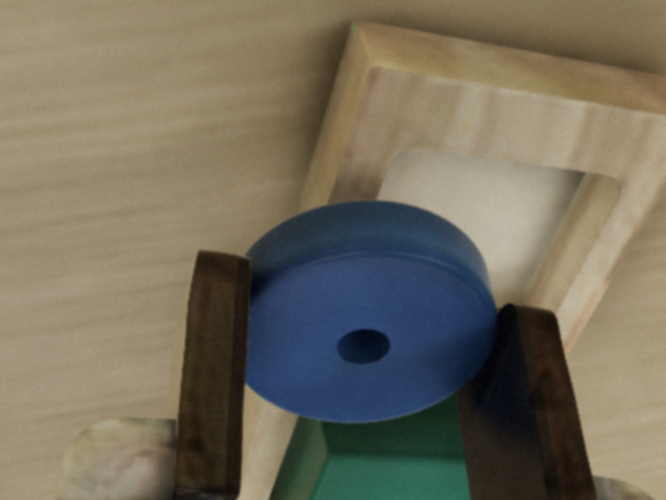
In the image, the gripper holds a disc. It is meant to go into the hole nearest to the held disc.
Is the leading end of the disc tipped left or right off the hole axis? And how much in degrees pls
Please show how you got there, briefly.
Leading end at (358, 293)
10 mm back along its center line: (363, 345)
If it were straight, that would be at (371, 341)
The difference has a component of 8.9 px left
At about 7.2 px/mm, that's 8.9 / 7.2 = 1.2 mm
Its rear end leans asin(1.2 / 10) = 7° that way, so its leading end points right
Answer: 7° right

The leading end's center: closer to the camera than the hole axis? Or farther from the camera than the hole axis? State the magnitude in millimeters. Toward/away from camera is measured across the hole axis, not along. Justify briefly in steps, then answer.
Leading end at (358, 293), hole at (473, 260)
Gap along the axis ≈ 14.0 mm
Pushed straight in, it lands at (341, 233)
Its miss has a component of 69.0 px closer to the camera
Scale that way ≈ 4.65 px/mm
Offset = 69.0 / 4.65 = 14.8 mm
Answer: 14.8 mm closer

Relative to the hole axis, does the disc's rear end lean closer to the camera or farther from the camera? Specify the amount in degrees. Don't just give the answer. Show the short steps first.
Leading end at (358, 293)
10 mm back along its center line: (363, 345)
If it were straight, that would be at (371, 341)
The difference has a component of 1.7 px farther from the camera
At about 4.98 px/mm, that's 1.7 / 4.98 = 0.3 mm
Its rear end leans asin(0.3 / 10) = 2° that way, so its leading end points closer to the camera
Answer: 2° farther
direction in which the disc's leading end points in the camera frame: [-0.06, -0.74, 0.67]
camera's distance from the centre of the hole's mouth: 16.6 cm
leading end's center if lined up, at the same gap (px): (497, 318)
